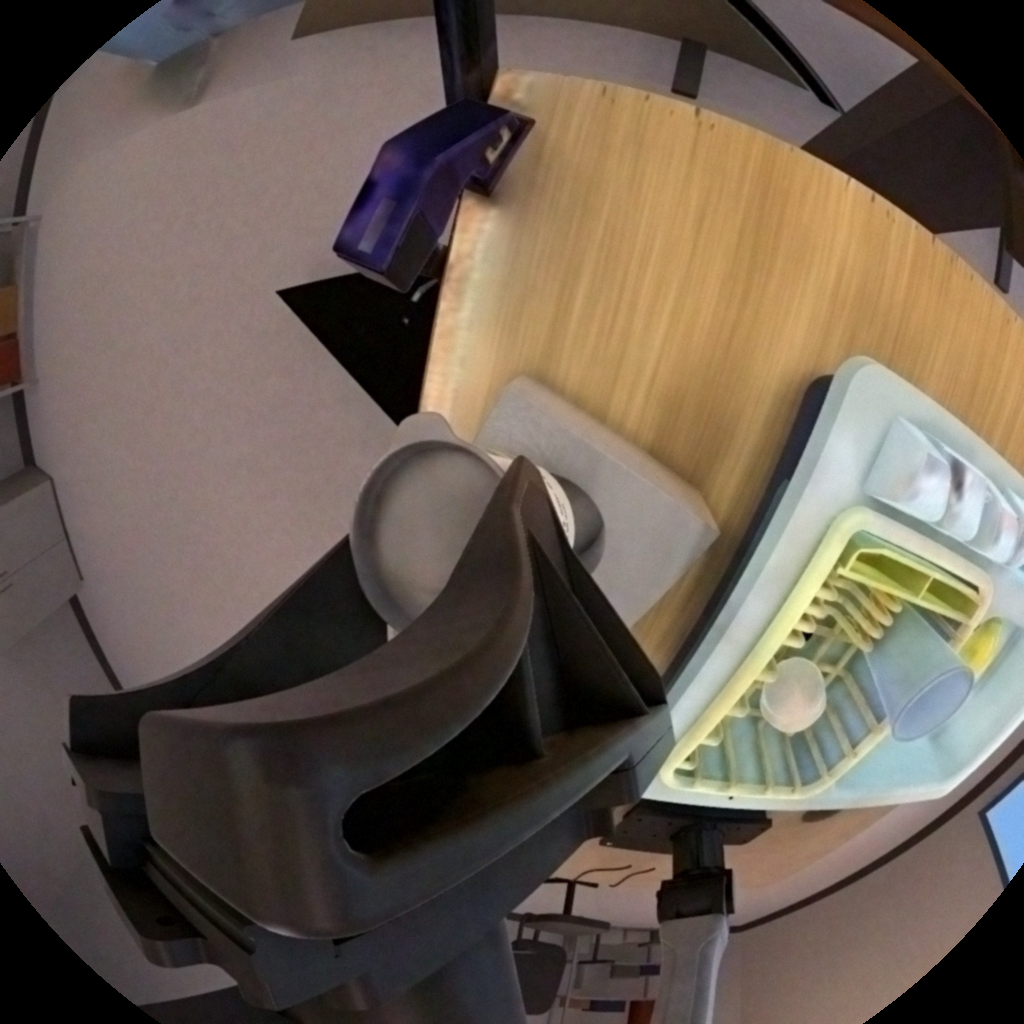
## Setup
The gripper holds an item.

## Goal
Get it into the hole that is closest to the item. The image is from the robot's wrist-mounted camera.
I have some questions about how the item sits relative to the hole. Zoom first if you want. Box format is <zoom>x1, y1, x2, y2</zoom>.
<zoom>290, 370, 680, 760</zoom>
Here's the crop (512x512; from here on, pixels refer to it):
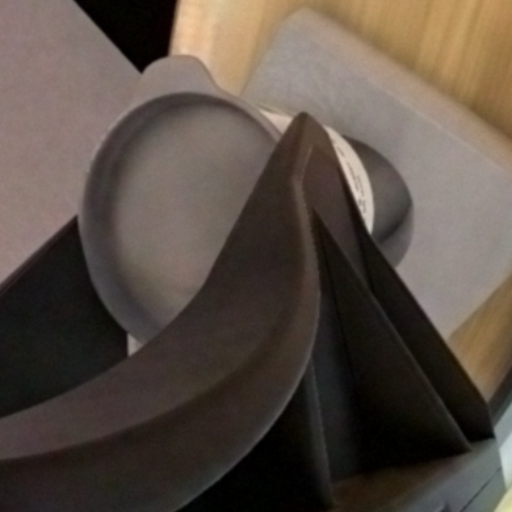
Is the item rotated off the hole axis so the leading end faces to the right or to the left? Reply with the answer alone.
right
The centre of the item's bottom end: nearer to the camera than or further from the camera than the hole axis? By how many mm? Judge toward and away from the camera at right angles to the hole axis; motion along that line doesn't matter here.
nearer, 6.8 mm
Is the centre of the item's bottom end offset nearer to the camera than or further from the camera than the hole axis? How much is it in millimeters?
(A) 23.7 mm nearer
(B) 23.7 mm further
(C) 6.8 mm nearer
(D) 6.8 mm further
C
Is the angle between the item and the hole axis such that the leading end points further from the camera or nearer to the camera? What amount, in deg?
further, 17°
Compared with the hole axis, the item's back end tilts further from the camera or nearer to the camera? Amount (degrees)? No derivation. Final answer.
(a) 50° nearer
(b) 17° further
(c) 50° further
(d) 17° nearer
d
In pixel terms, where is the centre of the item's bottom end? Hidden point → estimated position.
(280, 209)
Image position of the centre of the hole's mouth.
(321, 219)
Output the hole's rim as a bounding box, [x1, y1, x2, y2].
[232, 132, 413, 294]
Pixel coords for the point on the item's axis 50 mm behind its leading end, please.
(194, 225)
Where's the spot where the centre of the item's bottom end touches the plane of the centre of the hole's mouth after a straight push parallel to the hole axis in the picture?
(289, 188)
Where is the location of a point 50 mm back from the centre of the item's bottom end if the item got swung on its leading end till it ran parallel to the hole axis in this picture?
(236, 305)
